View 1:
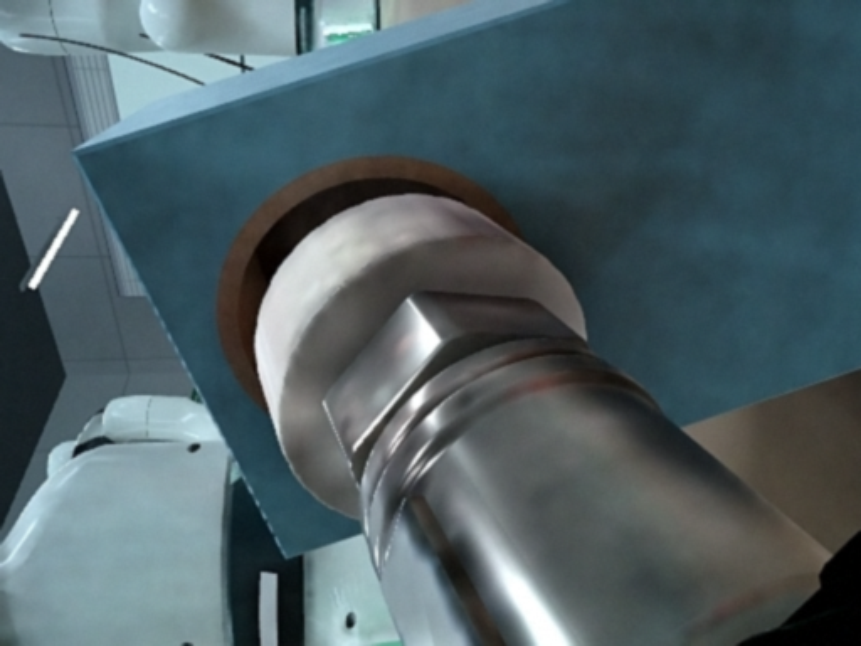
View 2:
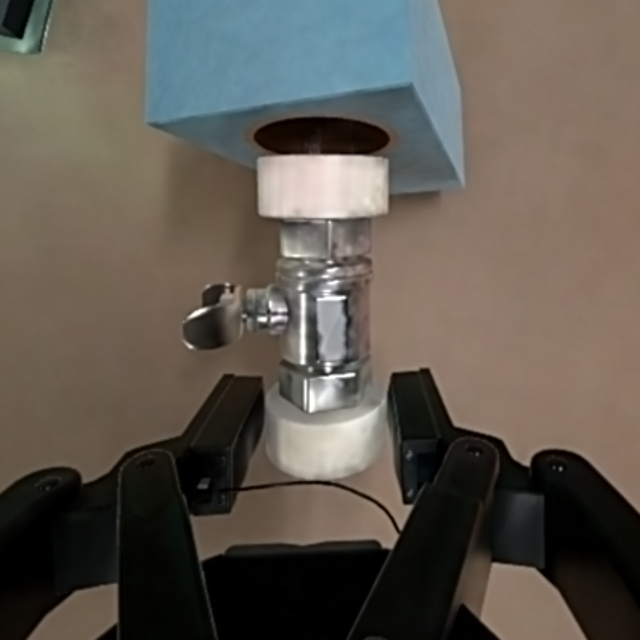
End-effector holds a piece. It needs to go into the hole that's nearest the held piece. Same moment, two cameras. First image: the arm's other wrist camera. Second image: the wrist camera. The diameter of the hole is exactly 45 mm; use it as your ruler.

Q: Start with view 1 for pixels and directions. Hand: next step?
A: Tilt the piece's tail end 11.6 degrees left and 4.1 degrees to the near side, pivoting on its leading end. Shift the piece 2 mm left. Then guide it straight in.
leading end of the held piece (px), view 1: (399, 332)
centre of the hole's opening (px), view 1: (383, 317)
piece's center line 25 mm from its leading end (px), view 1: (466, 422)
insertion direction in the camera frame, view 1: [-0.16, -0.43, 0.89]
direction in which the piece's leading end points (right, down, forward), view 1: [-0.37, -0.43, 0.83]
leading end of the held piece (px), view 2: (323, 159)
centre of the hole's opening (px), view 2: (323, 141)
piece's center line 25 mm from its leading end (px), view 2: (324, 232)
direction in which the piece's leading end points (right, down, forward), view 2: [0.00, -0.99, -0.12]
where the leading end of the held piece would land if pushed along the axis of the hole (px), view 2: (323, 143)
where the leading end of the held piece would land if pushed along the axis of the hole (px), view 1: (395, 317)
